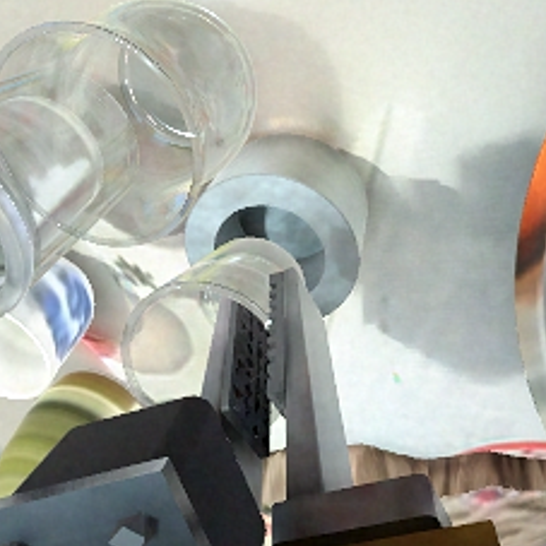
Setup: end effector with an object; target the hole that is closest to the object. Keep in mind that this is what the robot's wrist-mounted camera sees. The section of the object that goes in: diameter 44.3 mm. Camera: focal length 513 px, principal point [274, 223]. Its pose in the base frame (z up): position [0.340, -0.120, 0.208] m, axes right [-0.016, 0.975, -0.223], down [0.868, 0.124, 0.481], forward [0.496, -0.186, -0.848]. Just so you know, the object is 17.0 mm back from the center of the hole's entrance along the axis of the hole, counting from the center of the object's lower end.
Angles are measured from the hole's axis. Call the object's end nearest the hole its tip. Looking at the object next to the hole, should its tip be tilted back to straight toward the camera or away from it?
Its tip should be tilted back toward the camera.

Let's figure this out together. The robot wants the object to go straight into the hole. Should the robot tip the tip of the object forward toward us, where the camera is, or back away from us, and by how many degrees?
Forward toward us, 12 degrees.

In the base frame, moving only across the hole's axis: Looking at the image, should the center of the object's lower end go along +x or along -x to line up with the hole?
-x

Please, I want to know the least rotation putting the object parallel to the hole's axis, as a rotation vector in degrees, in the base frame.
[0, 13, 0]

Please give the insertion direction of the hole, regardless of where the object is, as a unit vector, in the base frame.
[0.00, 0.00, -1.00]

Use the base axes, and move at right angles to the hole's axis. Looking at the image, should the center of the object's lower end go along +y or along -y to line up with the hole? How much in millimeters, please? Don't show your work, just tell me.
1.0 mm +y

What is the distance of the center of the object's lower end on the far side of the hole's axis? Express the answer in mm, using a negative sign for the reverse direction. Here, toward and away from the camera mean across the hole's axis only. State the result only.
2.3

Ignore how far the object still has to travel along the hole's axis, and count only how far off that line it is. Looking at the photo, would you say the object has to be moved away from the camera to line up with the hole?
No
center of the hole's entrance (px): [268, 256]
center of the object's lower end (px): [255, 285]
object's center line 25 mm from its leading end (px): [236, 315]
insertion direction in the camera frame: [0.22, -0.48, 0.85]
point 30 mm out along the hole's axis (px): [248, 303]
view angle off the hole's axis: 36°
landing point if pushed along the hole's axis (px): [266, 260]
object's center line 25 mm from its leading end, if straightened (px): [235, 330]
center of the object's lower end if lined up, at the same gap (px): [257, 281]
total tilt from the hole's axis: 13°
